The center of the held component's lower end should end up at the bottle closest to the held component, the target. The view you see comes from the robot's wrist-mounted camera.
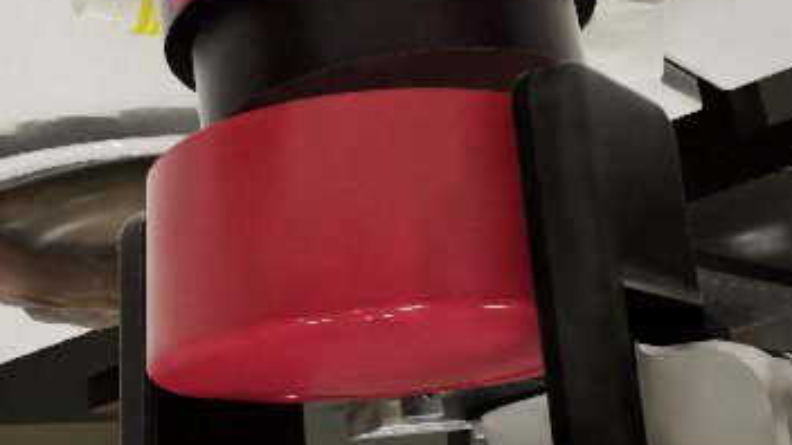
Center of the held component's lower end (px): [391, 175]
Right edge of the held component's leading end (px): [619, 156]
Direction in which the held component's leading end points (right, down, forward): [-0.12, -0.94, 0.32]
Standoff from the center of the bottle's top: 4.7 mm
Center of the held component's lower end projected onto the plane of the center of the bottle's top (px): [385, 135]
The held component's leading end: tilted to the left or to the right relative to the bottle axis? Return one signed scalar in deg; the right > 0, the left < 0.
5
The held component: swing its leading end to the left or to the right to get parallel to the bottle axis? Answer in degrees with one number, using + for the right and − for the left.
-5
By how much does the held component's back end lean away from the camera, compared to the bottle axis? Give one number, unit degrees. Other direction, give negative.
-1
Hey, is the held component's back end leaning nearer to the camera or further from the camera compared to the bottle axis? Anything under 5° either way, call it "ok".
ok
